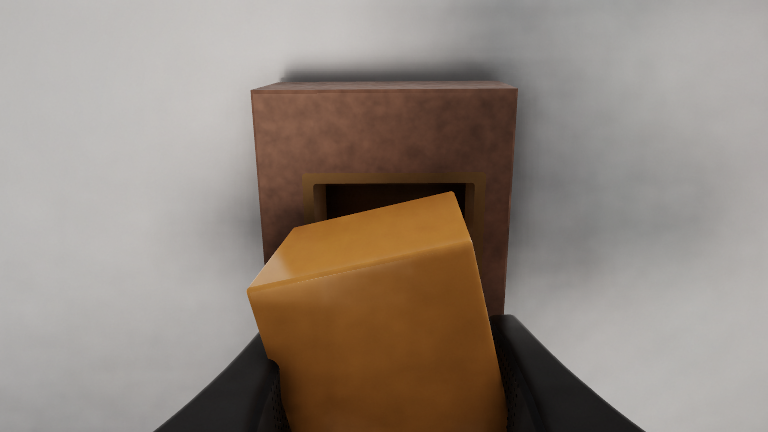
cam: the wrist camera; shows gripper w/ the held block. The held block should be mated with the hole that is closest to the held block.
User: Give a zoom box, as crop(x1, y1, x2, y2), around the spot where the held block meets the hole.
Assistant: crop(270, 82, 620, 432)
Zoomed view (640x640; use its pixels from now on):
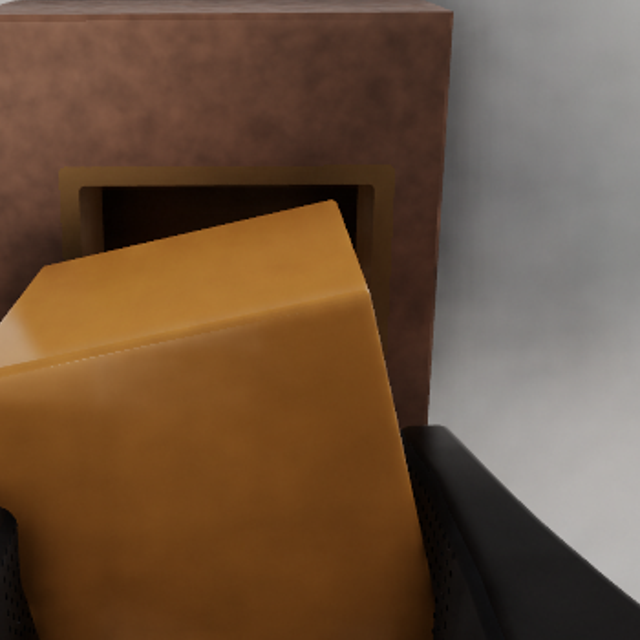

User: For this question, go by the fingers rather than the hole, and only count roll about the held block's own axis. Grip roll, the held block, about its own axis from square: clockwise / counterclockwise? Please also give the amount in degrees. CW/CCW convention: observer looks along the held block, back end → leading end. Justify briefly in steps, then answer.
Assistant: Across its leading end, its midline runs from (79, 400) to (366, 340)
Square in the fingers, that would run from (74, 368) to (368, 373)
So it's rolled about 14° counterclockwise
Answer: counterclockwise, 14°

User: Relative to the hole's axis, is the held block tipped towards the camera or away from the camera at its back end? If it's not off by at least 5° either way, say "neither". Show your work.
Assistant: If it were straight, the held block would be seen about 25° from end-on
It's seen about 22° from end-on
Its back end leans 25 - 22 = 3° towards the camera, so its leading end points away from the camera
Answer: neither

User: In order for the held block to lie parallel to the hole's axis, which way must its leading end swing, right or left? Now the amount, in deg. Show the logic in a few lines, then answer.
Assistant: Leading end at (220, 371)
30 mm back along its center line: (210, 476)
If it were straight, that would be at (212, 488)
The difference has a component of 2.2 px left
At about 9.33 px/mm, that's 2.2 / 9.33 = 0.2 mm
Its back end leans asin(0.2 / 30) = 0° that way
Answer: 0°

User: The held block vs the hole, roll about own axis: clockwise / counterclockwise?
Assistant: counterclockwise

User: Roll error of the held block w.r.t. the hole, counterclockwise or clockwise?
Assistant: counterclockwise

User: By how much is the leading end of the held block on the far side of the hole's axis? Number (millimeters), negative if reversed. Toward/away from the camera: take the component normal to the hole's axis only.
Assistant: 3.3

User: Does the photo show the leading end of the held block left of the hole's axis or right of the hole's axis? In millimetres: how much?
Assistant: left, 0.3 mm

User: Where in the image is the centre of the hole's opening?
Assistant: (225, 322)

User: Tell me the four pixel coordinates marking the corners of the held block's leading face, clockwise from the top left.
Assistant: (39, 263), (335, 197), (394, 474), (116, 527)

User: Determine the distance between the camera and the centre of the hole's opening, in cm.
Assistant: 14.4 cm

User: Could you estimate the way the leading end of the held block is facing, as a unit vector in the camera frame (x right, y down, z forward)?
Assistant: [0.05, -0.25, 0.97]

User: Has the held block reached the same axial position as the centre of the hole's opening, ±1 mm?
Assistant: no

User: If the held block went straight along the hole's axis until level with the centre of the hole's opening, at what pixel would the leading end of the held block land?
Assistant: (222, 344)
